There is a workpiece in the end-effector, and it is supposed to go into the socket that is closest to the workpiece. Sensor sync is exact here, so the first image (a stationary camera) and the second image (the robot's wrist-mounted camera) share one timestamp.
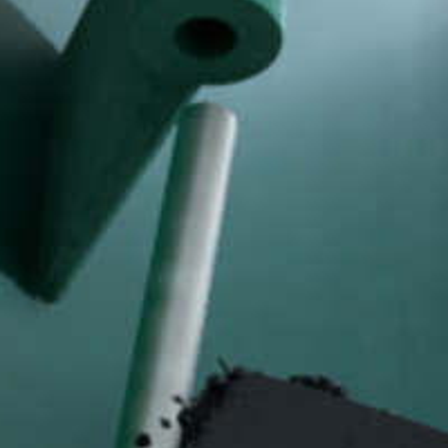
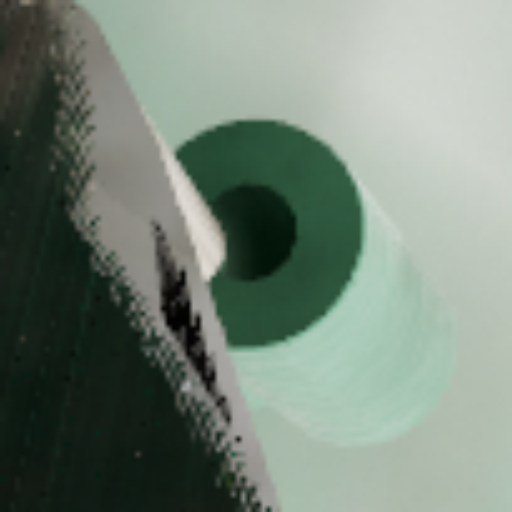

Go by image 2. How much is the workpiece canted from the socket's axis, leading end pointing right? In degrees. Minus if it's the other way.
-0.4
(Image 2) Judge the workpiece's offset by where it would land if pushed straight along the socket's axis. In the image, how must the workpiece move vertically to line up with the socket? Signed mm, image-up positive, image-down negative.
+2.9 mm
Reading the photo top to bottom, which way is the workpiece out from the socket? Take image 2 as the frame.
Toward the bottom
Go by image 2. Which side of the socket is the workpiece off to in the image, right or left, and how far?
Left, 2.9 mm
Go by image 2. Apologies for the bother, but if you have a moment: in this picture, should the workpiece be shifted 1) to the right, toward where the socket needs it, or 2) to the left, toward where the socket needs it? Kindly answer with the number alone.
1
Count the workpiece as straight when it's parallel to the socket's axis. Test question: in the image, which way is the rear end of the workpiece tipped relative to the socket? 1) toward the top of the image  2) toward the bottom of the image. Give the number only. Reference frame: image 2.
1
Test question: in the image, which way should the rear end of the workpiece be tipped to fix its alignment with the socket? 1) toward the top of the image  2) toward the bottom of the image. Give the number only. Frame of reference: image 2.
2
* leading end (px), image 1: (208,117)
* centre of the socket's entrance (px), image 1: (205,38)
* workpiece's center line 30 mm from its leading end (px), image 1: (167,345)
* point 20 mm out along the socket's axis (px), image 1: (196,190)
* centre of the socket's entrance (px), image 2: (248,232)
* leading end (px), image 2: (181,251)
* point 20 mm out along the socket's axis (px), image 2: (177,160)
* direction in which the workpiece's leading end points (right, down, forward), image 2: [0.22, 0.41, 0.88]
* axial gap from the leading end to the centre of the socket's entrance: 7.5 mm
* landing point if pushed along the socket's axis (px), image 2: (207,275)
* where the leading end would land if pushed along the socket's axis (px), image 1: (212,62)
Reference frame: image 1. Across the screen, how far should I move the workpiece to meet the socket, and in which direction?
0.8 mm to the left
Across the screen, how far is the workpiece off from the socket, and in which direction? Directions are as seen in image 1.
0.8 mm to the right
